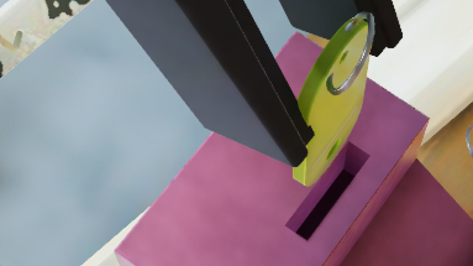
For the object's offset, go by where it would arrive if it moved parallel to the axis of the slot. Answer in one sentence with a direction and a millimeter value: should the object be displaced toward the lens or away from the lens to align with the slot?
It should be displaced 1 mm toward the lens.
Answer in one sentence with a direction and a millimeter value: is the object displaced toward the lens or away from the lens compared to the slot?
It is displaced 1 mm away from the lens.
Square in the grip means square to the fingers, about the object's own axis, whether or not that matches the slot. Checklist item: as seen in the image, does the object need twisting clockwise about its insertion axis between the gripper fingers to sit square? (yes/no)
Yes
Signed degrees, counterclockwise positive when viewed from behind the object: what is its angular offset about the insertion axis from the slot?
+2
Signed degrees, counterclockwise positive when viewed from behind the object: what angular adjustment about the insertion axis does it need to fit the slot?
-2
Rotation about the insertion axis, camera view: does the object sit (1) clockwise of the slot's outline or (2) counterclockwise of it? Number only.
2
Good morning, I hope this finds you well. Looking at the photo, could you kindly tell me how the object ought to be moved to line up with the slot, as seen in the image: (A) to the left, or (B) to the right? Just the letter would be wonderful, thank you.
B
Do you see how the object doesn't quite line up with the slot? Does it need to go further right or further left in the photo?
It needs to go further right.
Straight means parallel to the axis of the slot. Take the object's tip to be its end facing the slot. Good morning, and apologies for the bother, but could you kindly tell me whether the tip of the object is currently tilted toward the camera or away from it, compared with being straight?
Toward
